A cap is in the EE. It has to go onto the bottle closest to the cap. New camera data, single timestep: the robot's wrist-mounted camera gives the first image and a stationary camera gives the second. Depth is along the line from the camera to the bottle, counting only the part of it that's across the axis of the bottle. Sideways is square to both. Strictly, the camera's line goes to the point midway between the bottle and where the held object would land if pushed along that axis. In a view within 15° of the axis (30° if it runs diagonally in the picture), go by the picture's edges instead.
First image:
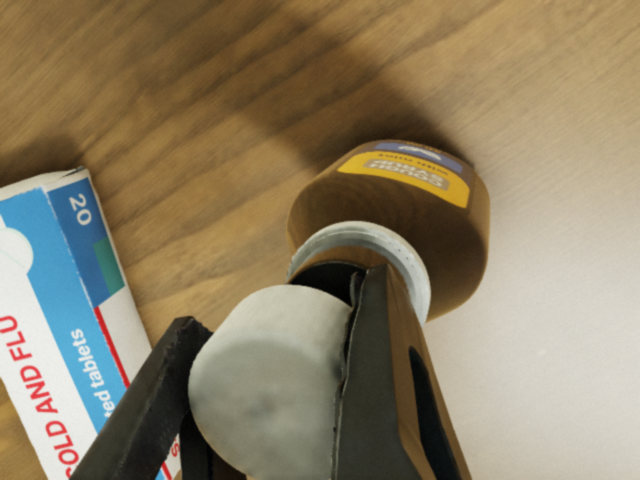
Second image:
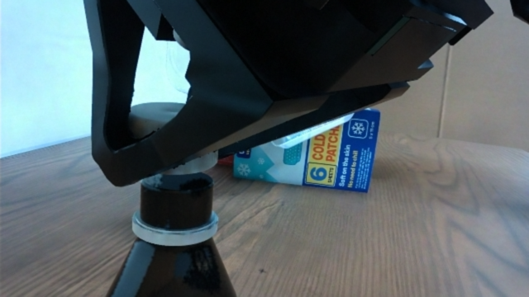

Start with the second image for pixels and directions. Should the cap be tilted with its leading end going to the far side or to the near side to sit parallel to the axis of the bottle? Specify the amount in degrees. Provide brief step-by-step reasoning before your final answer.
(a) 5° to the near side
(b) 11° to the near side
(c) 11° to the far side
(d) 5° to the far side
If it were straight, the cap would be seen about 75° from end-on
It's seen about 70° from end-on
Its rear end leans 75 - 70 = 5° to the near side, so its leading end points to the far side
Answer: a
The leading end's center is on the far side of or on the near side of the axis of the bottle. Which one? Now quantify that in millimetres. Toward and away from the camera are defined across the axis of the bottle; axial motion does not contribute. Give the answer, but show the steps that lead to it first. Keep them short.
The second image: leading end at [171, 157], bottle at [178, 178]
The first image: leading end at [301, 362], bottle at [339, 324]
Let g be the gap along the axis, d the offset away from the second image's camera, and s the offset to the right in the second image
s ≈ -2.6 mm
In the second image it looks 6.9 mm out along the axis: 0.95 g + 0.31 d = 6.9
In the first image it looks 9.2 mm out along the axis: 0.45 g - 0.89 d - 0.01 s = 9.2
Solving: g = 9.1 mm, d = -5.7 mm
Answer: Near side, 5.7 mm
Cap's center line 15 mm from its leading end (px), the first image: [272, 411]
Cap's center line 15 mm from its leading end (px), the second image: [173, 113]
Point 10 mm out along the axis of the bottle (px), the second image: [179, 150]
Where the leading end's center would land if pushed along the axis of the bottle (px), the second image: [170, 183]
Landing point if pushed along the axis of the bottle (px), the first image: [314, 341]
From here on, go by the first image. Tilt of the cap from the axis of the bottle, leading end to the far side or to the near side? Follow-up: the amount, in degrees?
Near side, 5°
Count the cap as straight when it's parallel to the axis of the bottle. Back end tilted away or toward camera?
away
